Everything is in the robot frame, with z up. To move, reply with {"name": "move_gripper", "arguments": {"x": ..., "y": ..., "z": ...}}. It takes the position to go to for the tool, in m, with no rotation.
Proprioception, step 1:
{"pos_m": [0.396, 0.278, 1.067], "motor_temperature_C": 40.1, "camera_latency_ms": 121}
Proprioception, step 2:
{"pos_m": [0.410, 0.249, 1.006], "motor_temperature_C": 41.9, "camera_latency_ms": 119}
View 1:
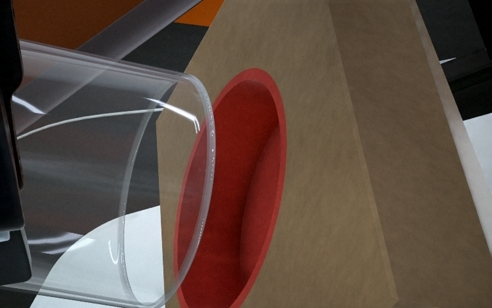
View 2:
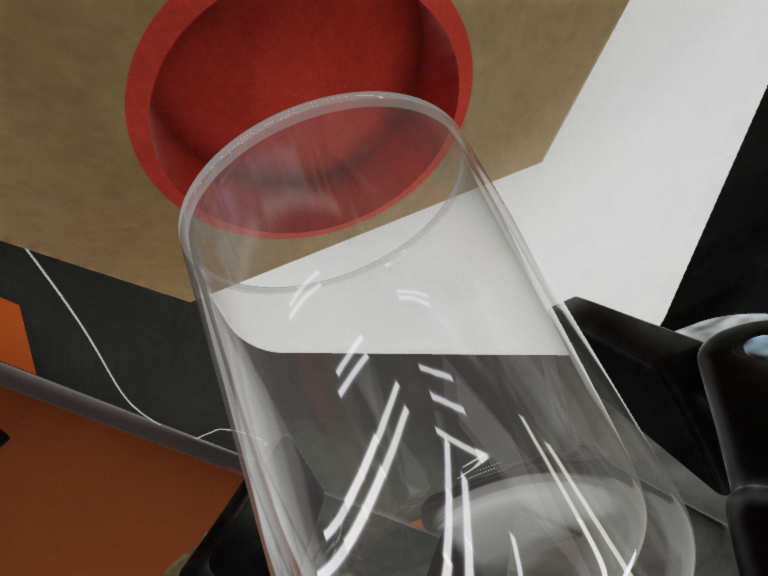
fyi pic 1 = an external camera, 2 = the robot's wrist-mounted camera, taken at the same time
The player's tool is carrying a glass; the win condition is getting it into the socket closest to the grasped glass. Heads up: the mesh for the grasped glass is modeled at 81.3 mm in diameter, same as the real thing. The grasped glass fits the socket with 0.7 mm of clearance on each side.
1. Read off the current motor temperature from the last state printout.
41.9 C
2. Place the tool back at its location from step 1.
{"name": "move_gripper", "arguments": {"x": 0.396, "y": 0.278, "z": 1.067}}
